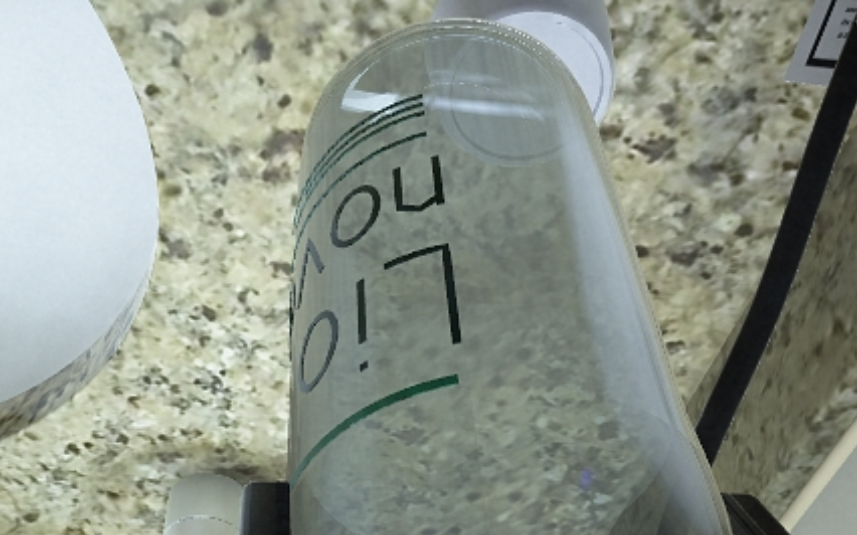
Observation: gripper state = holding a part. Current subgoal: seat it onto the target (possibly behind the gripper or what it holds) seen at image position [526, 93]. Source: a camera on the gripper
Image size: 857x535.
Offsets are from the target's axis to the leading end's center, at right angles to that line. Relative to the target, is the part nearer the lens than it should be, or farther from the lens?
Farther
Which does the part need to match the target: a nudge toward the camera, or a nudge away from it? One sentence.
It needs a nudge toward the camera.
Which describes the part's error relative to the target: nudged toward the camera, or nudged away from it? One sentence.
It's nudged away from the camera.
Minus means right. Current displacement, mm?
17 mm
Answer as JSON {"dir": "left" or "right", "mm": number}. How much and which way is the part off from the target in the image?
{"dir": "left", "mm": 17}
